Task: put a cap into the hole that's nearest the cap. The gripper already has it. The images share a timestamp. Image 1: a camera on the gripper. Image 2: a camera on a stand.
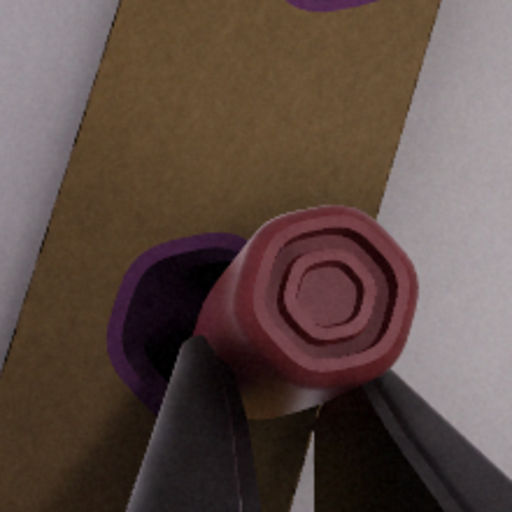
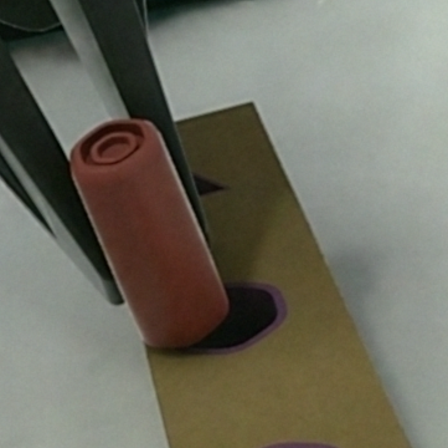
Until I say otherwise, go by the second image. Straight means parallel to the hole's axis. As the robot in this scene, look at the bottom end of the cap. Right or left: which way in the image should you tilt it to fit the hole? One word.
left
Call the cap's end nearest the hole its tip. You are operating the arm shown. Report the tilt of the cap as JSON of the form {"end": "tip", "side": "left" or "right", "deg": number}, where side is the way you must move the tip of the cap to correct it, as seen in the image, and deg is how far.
{"end": "tip", "side": "left", "deg": 6}
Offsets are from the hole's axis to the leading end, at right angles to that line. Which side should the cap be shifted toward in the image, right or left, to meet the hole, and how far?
Right, 5.3 mm
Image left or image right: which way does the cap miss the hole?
Image left
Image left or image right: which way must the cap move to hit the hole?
Image right
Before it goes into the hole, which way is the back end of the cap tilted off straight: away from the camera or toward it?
The back end is tilted 8° toward the camera.
